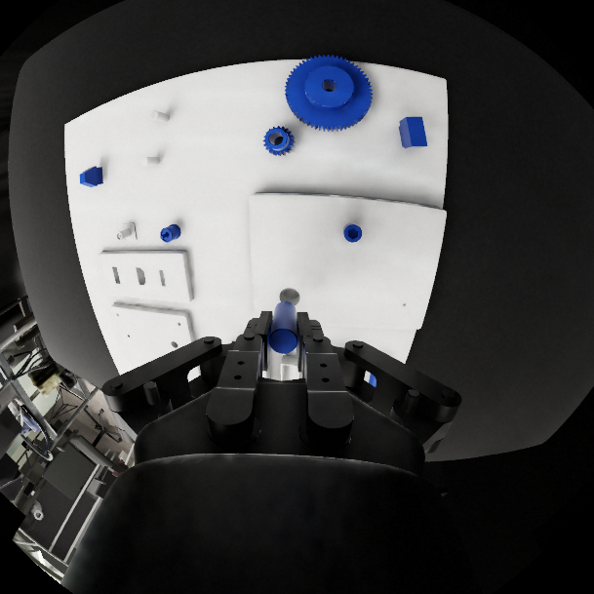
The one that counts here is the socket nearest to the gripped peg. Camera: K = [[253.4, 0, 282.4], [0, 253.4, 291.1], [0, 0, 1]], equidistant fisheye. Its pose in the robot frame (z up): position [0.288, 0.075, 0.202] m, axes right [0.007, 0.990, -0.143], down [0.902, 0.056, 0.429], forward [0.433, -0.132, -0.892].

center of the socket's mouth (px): (289, 297)
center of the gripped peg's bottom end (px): (285, 311)
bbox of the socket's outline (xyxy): [279, 288, 299, 306]
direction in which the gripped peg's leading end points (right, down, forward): [0.03, -0.27, 0.96]
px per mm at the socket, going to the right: 1.2
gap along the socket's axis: 22.3 mm
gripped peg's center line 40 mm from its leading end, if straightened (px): (276, 344)

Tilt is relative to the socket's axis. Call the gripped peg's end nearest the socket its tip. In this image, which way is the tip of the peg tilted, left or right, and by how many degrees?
Left, 4 degrees

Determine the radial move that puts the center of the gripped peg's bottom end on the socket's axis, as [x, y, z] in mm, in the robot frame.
[-0.2, 0.6, 0.0]

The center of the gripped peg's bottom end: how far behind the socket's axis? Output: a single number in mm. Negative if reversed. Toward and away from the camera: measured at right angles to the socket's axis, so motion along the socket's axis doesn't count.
0.4

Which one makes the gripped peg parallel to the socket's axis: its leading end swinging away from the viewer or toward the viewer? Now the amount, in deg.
toward, 11°
